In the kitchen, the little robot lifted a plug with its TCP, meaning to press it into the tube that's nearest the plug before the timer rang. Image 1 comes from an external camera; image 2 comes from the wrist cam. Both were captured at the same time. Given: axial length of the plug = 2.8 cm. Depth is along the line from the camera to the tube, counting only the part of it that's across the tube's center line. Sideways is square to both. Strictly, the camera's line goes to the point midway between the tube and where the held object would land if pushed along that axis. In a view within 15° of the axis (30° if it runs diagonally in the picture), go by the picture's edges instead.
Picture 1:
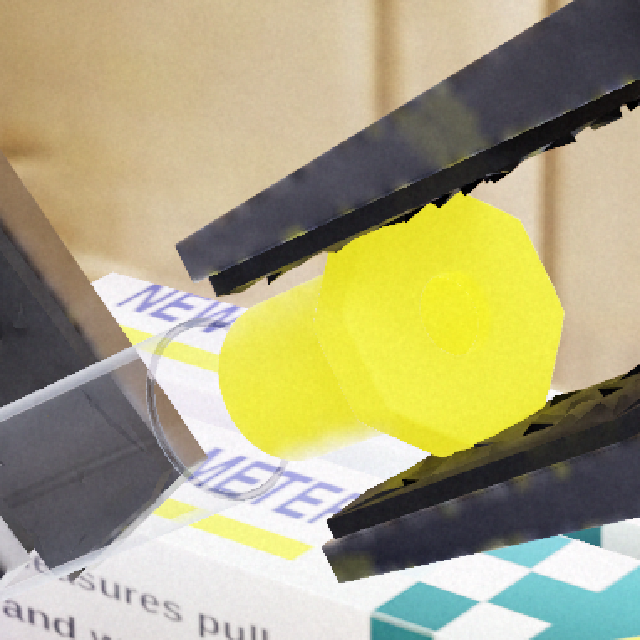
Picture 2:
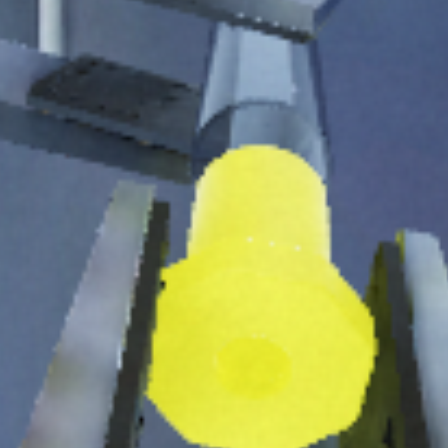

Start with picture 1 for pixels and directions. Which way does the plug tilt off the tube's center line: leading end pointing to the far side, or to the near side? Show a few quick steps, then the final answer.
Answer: If it were straight, the plug would be seen about 45° from end-on
It's seen about 36° from end-on
Its tail end leans 45 - 36 = 9° to the near side, so its leading end points to the far side
=> Far side
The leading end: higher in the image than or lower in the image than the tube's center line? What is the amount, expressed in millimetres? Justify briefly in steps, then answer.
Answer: Leading end at (285, 381), tube at (223, 408)
Gap along the axis ≈ 9.3 mm
Pushed straight in, it lands at (224, 408)
Its miss has a component of 0.5 px toward the bottom of the picture
Scale that way ≈ 10.1 px/mm
Offset = 0.5 / 10.1 = 0.0 mm
=> 0.0 mm
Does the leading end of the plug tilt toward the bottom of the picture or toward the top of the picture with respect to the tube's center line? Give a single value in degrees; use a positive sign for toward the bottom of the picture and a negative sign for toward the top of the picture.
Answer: -1
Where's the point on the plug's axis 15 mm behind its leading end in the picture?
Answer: (373, 346)
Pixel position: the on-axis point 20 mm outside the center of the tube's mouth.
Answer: (358, 349)
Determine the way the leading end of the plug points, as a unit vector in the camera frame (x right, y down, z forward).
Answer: [-0.44, 0.14, 0.89]
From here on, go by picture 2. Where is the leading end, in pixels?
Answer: (261, 200)
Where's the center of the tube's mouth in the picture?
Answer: (261, 167)
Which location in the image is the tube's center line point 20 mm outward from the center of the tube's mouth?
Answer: (259, 242)
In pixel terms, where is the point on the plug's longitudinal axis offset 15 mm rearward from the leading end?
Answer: (257, 280)
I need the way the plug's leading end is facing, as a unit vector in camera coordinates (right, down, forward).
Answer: [0.08, -0.40, 0.91]
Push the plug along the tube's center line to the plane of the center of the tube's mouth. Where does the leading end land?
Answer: (261, 167)
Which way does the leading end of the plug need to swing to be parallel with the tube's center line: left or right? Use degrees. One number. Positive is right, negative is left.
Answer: -1
